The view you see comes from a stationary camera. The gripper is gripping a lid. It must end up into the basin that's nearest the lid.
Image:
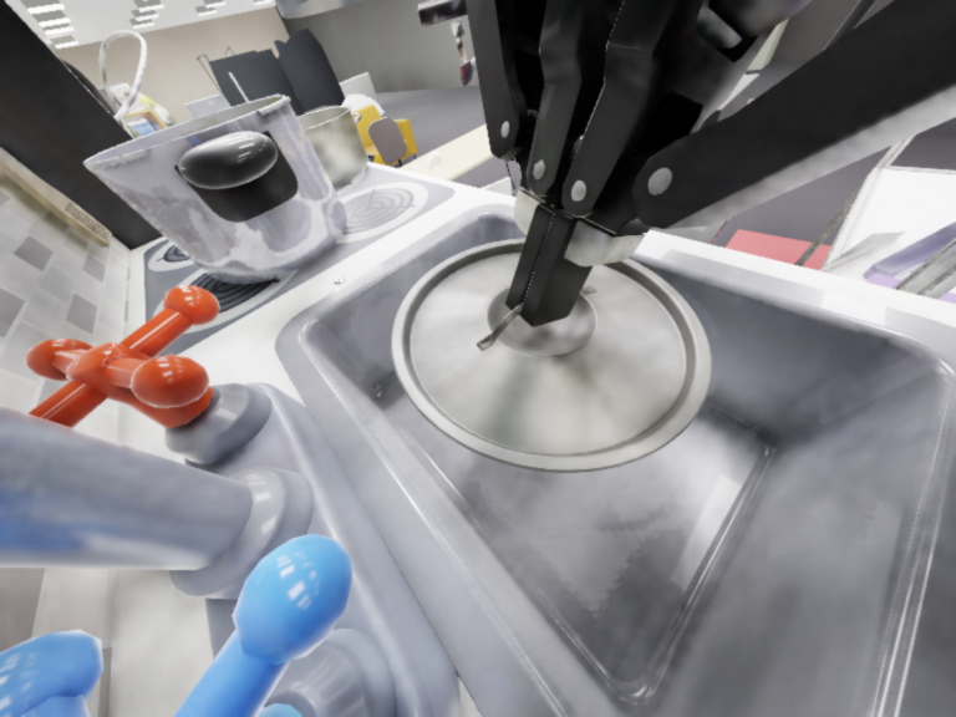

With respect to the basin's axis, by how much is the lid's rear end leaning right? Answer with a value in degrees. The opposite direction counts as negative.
7
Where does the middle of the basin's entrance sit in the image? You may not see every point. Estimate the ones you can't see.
(533, 340)
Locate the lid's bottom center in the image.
(538, 330)
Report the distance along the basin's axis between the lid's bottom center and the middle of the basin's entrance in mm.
7 mm
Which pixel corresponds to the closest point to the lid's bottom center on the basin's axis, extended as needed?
(532, 329)
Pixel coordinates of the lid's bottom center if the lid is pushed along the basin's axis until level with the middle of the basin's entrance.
(538, 340)
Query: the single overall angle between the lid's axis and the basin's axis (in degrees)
7
